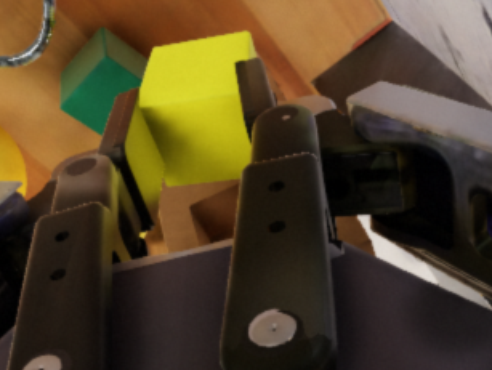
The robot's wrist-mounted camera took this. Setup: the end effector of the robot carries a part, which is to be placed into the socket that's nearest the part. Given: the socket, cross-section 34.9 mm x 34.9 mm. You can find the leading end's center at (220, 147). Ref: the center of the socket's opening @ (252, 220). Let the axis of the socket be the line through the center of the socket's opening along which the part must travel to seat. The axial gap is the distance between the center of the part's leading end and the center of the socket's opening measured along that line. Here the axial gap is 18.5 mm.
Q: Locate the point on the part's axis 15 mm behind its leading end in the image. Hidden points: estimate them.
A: (207, 108)

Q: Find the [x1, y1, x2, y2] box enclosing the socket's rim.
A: [188, 160, 327, 288]

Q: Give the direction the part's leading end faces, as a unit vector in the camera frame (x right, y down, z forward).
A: [0.27, 0.79, 0.55]

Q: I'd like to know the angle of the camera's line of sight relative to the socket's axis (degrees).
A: 44

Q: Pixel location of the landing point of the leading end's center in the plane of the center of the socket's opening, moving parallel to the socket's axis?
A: (241, 188)

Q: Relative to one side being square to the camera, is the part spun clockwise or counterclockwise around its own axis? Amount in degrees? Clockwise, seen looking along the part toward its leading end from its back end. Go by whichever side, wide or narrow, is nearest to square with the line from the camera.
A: 16° clockwise

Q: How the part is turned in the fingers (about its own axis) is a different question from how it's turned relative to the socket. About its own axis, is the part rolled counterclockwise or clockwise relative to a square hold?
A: Clockwise

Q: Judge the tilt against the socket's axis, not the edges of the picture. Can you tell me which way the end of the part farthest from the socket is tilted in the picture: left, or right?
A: Right

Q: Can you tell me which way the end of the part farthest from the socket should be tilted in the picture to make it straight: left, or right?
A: Left

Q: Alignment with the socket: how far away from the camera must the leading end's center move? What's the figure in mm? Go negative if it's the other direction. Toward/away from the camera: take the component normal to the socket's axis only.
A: -14.4

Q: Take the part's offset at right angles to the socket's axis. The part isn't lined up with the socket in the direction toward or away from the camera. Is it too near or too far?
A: Too far

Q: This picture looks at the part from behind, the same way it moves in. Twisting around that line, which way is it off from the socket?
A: Clockwise.

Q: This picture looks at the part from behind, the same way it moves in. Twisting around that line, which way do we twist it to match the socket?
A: Counterclockwise.
